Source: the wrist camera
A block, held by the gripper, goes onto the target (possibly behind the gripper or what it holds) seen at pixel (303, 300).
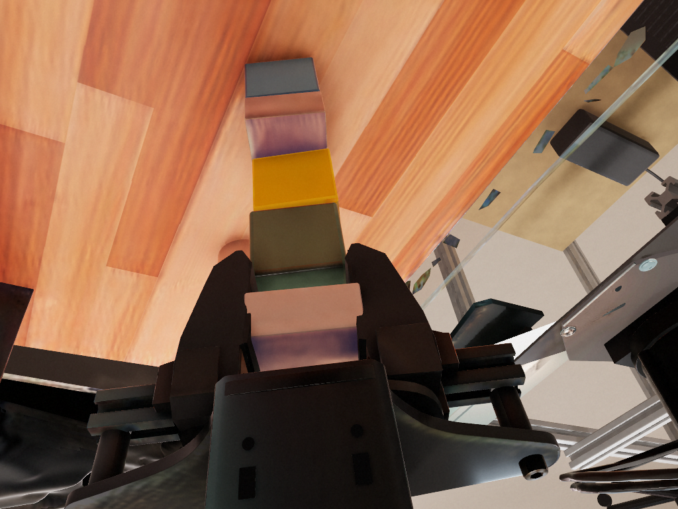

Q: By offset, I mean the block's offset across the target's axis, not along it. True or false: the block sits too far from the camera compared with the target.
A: False
